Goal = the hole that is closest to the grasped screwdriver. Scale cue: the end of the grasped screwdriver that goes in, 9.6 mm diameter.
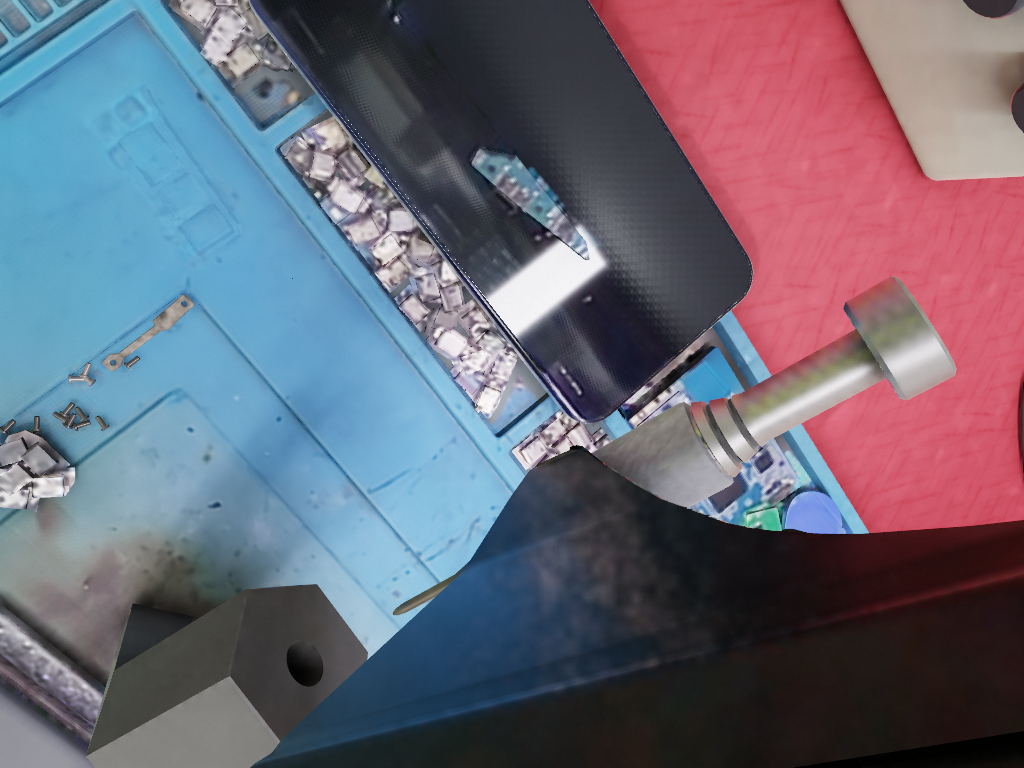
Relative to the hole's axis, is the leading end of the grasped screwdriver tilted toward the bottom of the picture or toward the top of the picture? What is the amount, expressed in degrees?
0°
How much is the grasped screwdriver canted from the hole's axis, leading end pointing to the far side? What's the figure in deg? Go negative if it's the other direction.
-5
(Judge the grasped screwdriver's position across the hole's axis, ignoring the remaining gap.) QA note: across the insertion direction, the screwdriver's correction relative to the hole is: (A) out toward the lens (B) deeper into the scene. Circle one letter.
B
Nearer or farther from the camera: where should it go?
farther
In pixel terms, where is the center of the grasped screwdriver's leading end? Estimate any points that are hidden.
(393, 613)
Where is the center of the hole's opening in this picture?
(305, 663)
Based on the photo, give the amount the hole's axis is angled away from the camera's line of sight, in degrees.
46
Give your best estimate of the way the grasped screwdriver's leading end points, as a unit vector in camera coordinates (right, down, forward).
[-0.80, 0.50, 0.33]
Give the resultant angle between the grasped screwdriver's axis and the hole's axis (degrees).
5
